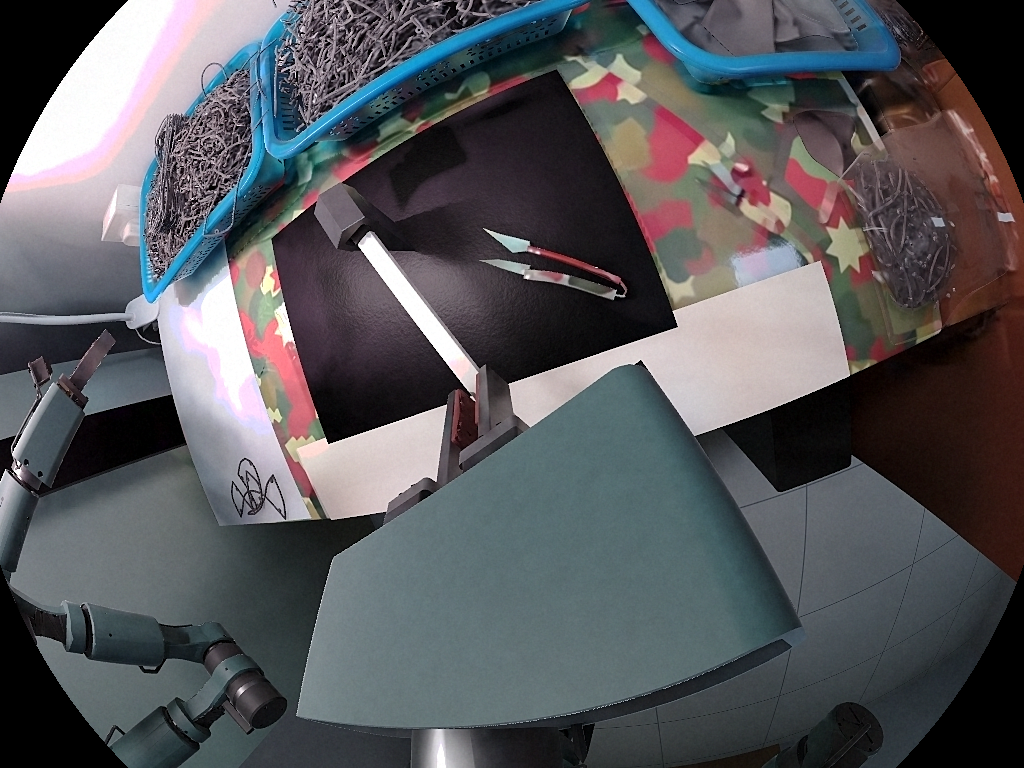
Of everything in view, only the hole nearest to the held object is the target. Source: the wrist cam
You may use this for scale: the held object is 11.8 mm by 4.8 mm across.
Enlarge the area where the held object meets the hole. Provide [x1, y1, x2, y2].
[330, 200, 430, 300]
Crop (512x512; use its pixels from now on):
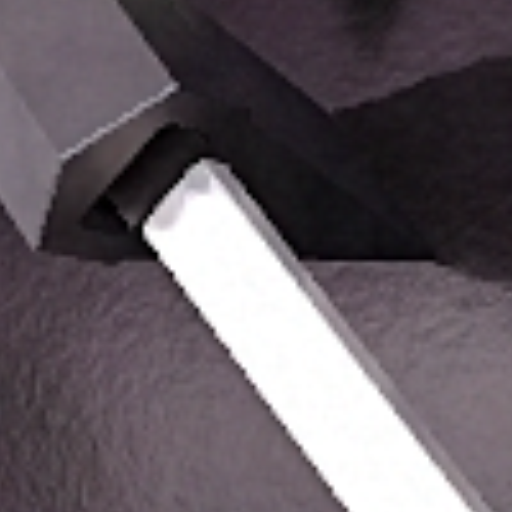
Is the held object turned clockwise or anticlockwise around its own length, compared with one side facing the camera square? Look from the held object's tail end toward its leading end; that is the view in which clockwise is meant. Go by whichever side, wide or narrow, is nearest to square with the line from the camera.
anticlockwise
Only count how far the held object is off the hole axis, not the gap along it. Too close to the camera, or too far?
Too far.
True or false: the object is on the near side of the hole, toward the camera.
False
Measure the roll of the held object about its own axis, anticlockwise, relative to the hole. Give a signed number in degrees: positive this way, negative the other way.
3
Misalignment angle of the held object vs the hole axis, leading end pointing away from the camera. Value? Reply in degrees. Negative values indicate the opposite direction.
-3
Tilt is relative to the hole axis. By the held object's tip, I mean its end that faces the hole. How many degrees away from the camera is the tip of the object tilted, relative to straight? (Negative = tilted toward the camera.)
-3°
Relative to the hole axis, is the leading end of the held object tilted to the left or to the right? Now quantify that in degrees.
left, 1 deg
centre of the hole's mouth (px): [143, 180]
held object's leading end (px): [180, 193]
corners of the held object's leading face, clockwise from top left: [199, 153], [224, 157], [161, 231], [136, 228]
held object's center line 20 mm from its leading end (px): [272, 315]
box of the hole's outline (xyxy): [72, 120, 215, 237]
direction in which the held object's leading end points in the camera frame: [-0.62, -0.79, -0.04]
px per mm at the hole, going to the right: 8.9
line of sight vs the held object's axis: 61 deg
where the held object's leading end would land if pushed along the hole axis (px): [167, 174]
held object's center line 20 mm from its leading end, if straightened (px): [266, 315]
